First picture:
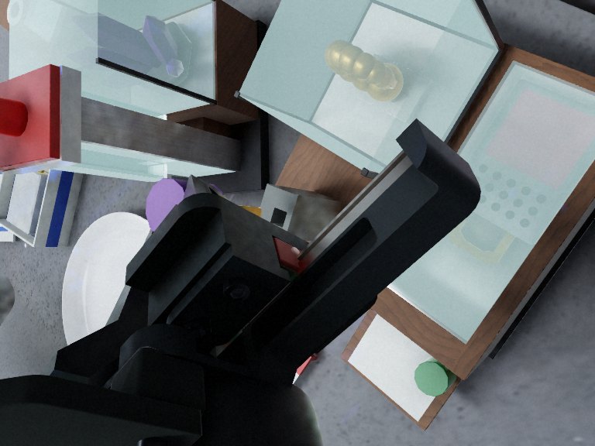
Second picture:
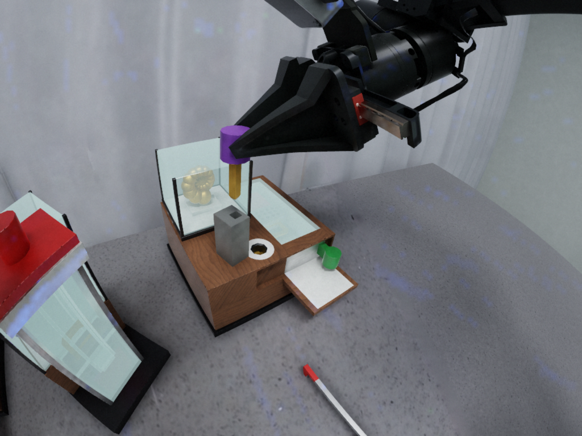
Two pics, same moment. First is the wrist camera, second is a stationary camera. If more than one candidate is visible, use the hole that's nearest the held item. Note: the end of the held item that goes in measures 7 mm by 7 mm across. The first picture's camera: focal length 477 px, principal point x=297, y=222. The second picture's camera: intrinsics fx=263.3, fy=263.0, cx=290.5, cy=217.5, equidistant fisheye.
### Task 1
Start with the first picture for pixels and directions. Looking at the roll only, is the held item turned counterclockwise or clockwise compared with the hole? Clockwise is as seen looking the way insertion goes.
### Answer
Counterclockwise
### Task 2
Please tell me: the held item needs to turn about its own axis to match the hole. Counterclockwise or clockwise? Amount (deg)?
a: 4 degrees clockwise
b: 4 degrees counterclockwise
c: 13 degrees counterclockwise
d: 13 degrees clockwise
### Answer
d
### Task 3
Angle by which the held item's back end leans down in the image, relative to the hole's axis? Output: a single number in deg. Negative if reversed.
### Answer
0
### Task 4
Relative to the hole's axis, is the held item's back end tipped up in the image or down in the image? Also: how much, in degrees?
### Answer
0 degrees
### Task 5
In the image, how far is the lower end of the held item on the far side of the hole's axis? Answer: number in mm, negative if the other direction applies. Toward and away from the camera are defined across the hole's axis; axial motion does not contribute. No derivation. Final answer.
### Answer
0.3
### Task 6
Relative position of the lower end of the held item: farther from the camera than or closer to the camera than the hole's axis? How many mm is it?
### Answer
0.3 mm farther
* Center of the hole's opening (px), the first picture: x=278, y=217
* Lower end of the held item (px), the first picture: x=257, y=214
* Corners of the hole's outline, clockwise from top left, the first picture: x=274, y=207, x=287, y=212, x=282, y=227, x=270, y=222
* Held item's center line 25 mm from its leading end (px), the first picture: x=222, y=212
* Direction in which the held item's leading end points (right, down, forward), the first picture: [0.53, 0.03, 0.85]
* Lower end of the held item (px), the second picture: x=234, y=197
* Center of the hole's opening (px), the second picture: x=235, y=215
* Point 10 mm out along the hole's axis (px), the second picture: x=235, y=205
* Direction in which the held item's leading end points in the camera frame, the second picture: [-0.12, 0.79, 0.59]
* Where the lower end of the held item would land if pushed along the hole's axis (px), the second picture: x=234, y=214
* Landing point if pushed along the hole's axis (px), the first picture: x=278, y=216
